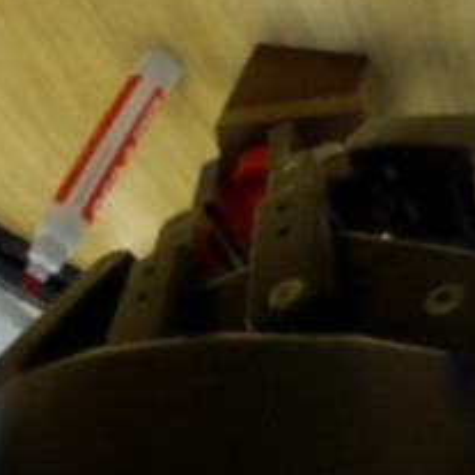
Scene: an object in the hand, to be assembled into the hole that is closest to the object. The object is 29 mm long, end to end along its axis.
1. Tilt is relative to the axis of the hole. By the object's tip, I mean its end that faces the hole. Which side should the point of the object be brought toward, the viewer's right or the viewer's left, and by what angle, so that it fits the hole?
The viewer's right, 3°
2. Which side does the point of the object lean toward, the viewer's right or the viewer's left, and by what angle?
The viewer's left, 3°
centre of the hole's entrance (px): (264, 166)
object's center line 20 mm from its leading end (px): (263, 194)
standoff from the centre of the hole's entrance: 1.2 mm
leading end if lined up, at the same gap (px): (264, 168)
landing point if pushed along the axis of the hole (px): (263, 167)
